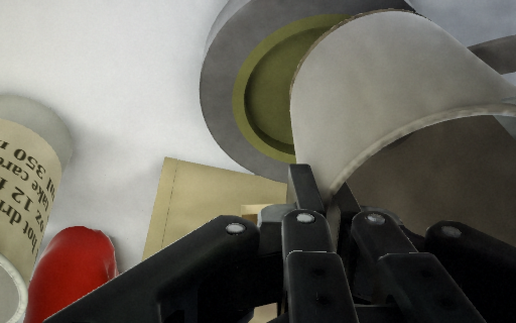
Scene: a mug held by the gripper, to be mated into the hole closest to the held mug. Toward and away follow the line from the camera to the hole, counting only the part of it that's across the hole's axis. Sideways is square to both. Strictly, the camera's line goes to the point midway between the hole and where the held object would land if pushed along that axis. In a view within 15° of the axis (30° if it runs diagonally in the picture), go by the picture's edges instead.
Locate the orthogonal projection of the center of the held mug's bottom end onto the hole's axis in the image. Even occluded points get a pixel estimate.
[324, 124]
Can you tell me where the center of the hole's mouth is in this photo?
[318, 96]
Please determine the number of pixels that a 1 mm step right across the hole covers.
1.8
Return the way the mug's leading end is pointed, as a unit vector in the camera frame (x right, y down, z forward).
[-0.05, -0.55, 0.83]
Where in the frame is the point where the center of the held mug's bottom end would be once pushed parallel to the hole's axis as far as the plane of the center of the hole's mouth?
[359, 64]
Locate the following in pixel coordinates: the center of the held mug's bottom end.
[370, 90]
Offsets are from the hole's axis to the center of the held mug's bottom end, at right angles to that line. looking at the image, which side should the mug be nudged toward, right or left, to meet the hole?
left
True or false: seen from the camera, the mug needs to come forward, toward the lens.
False
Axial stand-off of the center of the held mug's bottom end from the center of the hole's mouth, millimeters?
27.1 mm
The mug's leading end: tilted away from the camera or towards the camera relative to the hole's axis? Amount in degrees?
4° away
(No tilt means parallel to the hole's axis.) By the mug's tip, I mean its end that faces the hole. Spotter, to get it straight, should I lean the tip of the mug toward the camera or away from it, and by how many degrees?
Toward the camera, 4°
